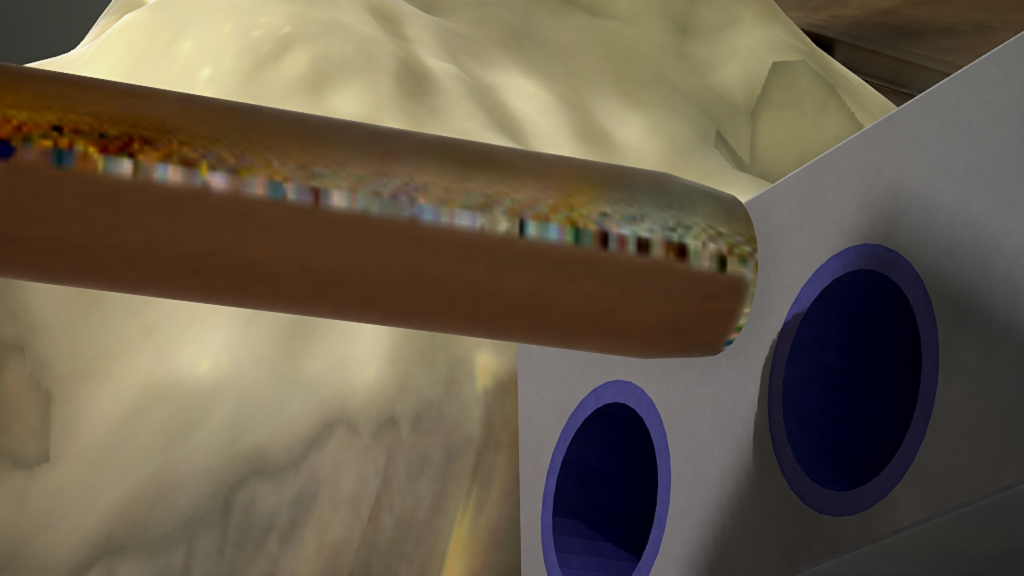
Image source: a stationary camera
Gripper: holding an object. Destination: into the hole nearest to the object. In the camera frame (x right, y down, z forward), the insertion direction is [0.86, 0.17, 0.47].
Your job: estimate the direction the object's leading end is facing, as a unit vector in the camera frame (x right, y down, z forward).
[0.88, 0.12, 0.46]
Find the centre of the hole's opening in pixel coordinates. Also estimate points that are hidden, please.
(849, 381)
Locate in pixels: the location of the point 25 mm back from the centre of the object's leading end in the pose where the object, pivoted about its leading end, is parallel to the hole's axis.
(576, 247)
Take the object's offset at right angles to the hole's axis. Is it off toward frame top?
Yes
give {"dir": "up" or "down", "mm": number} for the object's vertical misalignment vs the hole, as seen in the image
{"dir": "up", "mm": 11.2}
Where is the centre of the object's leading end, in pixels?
(722, 277)
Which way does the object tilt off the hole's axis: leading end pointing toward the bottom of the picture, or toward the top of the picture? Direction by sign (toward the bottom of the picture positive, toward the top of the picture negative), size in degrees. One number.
-3
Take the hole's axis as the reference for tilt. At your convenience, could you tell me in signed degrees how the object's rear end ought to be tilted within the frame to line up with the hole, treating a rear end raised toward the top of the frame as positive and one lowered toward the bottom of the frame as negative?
+3°
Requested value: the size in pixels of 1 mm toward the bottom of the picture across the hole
6.9
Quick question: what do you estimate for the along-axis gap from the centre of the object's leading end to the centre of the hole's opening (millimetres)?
15.5
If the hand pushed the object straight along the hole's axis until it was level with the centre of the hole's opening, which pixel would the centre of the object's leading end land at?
(808, 295)
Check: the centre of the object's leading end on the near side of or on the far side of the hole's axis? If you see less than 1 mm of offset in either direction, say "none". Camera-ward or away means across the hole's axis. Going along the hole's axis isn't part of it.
far side
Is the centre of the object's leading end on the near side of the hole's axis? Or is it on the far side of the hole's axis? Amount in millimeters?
14.2 mm to the far side
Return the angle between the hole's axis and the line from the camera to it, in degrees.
54
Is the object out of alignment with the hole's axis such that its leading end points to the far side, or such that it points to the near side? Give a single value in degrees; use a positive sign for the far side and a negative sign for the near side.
-1
